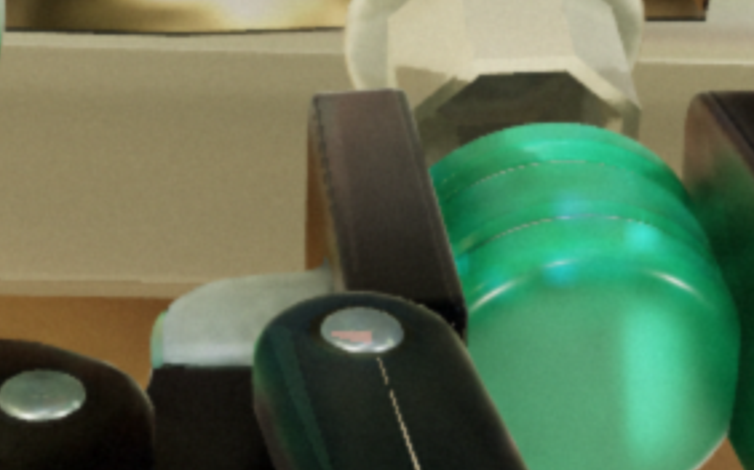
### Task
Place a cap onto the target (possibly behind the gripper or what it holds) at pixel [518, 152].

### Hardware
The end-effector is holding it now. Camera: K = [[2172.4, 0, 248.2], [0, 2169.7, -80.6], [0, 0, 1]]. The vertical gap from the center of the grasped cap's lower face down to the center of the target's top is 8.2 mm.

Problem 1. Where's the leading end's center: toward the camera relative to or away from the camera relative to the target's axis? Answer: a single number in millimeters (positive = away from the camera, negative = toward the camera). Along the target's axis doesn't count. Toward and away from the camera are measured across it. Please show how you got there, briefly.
Leading end at [537, 254], target at [518, 152]
Gap along the axis ≈ 8.2 mm
Pushed straight on, it lands at [522, 186]
Its miss has a component of 33.5 px away from the camera
Scale that way ≈ 9.43 px/mm
Offset = 33.5 / 9.43 = 3.6 mm
Final answer: 3.6
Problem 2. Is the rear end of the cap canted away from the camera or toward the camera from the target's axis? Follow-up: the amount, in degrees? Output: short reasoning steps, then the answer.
If it were straight, the cap would be seen about 43° from end-on
It's seen about 38° from end-on
Its rear end leans 43 - 38 = 5° toward the camera, so its leading end points away from the camera
Final answer: 5° toward
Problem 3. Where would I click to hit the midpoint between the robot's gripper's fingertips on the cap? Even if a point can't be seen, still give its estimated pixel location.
[543, 203]
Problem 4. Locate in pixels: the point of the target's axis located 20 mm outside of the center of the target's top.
[557, 328]
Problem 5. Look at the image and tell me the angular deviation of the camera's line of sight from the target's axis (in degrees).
40
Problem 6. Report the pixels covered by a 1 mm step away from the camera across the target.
9.5
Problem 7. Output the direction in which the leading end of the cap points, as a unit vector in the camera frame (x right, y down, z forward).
[-0.05, -0.47, 0.88]
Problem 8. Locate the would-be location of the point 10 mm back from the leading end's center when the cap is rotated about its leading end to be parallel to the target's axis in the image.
[557, 345]
